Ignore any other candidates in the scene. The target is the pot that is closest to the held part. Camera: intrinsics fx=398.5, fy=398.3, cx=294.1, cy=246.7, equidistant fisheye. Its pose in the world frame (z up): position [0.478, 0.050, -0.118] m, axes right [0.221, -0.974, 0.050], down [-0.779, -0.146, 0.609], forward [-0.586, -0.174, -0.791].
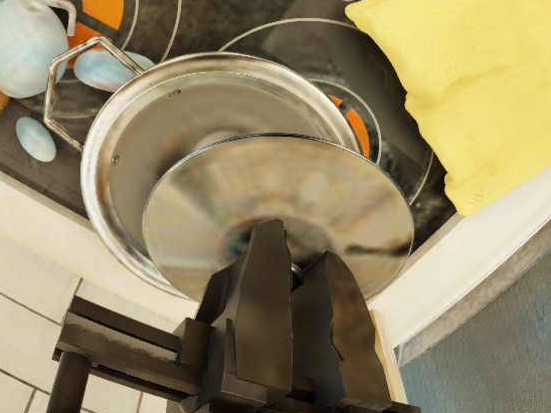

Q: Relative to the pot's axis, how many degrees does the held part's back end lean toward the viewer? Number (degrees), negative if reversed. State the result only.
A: -11

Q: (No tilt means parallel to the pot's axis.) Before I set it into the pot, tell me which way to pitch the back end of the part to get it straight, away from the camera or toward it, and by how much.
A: Toward the camera by 11°

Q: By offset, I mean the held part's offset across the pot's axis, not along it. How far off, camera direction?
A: 1 mm too far from the camera.

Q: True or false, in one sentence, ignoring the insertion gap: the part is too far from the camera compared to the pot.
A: True, it is too far from the camera.

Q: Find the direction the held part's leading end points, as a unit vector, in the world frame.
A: [0.19, 0.00, -0.98]

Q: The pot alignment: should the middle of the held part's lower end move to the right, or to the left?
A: Left

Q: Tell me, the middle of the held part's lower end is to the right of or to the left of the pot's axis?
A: Right

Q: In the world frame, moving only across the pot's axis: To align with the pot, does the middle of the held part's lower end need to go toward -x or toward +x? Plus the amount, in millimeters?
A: 0 mm
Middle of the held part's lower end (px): [277, 249]
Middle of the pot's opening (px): [219, 203]
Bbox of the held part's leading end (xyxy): [142, 132, 413, 320]
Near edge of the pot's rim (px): [227, 76]
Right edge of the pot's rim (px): [345, 214]
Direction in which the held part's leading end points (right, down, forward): [-0.01, -0.75, 0.66]
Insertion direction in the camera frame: [-0.05, -0.61, 0.79]
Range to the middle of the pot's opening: 13.9 cm
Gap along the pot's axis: 22 mm
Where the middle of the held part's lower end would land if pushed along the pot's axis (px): [276, 211]
